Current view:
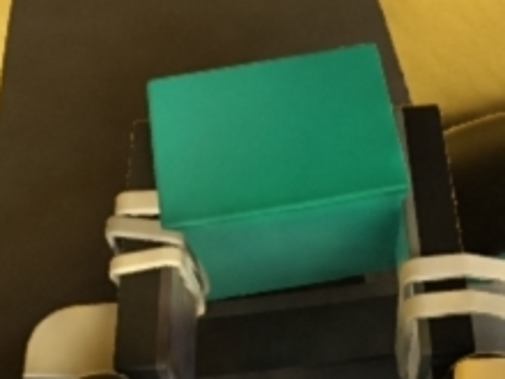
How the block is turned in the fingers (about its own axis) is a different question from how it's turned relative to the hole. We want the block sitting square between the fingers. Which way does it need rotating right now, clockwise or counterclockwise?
It needs rotating clockwise, by 6°.
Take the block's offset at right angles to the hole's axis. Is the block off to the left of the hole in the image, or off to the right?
It's off to the right.
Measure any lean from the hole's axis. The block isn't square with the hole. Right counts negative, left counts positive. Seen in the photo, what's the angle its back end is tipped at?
3°
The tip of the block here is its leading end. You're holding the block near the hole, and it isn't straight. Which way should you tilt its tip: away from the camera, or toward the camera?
toward
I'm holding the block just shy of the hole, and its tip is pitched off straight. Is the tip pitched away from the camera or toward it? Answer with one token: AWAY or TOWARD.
AWAY
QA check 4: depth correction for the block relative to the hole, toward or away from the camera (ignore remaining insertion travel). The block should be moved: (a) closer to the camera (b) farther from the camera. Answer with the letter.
b
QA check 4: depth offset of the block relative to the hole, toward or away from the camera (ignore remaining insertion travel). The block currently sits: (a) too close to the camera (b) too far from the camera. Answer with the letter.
a
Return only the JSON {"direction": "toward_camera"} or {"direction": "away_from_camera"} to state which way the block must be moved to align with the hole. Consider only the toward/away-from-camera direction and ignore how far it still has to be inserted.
{"direction": "away_from_camera"}
